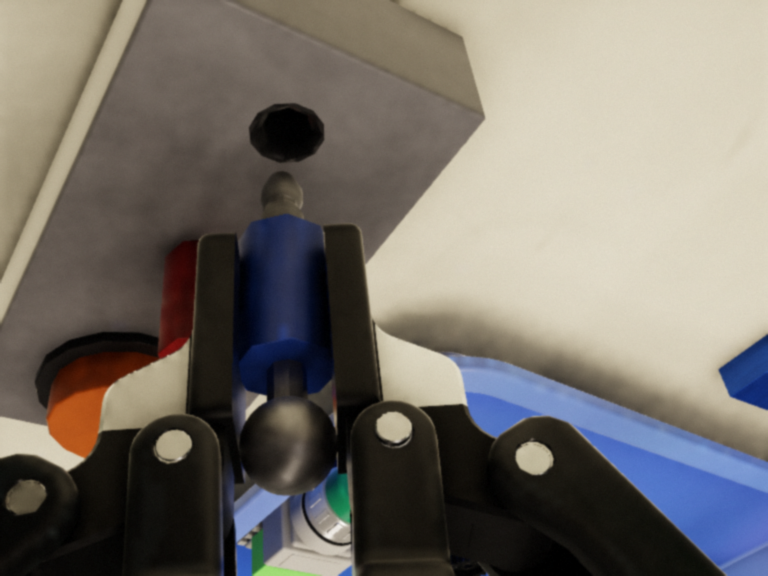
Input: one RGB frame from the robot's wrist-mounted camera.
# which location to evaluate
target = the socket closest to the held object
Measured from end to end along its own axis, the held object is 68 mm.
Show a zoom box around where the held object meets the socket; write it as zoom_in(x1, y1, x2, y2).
zoom_in(120, 30, 400, 310)
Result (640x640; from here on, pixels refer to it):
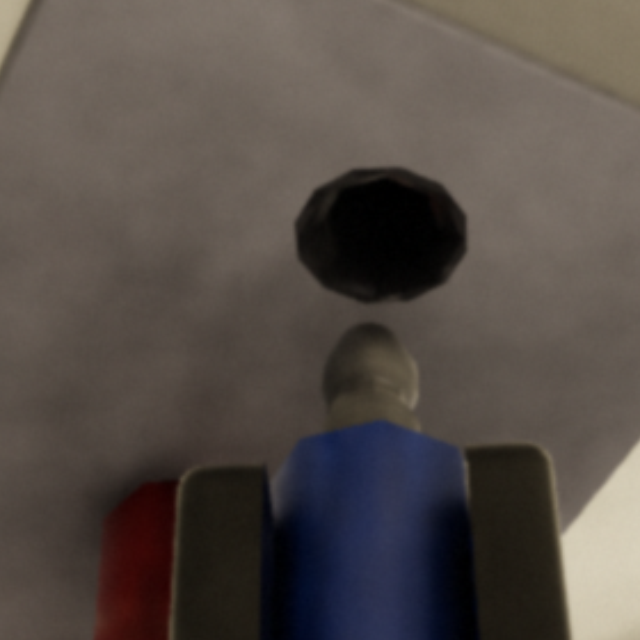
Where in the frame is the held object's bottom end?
(368, 342)
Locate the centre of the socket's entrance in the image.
(381, 237)
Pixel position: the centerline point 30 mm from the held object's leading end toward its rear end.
(376, 608)
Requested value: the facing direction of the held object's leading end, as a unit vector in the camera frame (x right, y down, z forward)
[-0.09, -0.75, 0.65]
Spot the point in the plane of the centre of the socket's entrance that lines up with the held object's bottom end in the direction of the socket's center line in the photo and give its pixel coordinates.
(365, 258)
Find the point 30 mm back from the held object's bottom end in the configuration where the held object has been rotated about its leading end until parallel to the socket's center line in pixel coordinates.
(379, 606)
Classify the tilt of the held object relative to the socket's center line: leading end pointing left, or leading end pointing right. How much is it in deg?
Right, 1°
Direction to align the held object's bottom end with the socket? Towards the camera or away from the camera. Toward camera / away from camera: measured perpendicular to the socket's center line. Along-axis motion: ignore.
Towards
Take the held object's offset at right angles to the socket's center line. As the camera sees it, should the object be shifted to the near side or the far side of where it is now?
the near side
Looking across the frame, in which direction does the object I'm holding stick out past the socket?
To the left.
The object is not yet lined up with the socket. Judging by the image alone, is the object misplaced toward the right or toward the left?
Toward the left
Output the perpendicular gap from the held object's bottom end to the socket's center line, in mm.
2.8 mm
